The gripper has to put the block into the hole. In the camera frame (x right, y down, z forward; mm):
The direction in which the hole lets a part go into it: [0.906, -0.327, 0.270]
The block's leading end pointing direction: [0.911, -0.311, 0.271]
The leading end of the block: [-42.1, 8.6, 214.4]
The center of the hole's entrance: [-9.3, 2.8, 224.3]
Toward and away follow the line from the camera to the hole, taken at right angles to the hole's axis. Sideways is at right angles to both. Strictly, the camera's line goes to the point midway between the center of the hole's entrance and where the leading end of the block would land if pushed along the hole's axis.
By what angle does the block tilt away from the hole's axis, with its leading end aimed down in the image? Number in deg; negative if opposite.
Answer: 1

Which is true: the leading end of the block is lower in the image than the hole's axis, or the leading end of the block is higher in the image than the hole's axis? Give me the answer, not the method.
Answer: Higher

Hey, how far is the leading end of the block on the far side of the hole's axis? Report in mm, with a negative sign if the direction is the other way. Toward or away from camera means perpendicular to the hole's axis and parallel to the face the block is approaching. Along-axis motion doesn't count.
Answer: -0.6
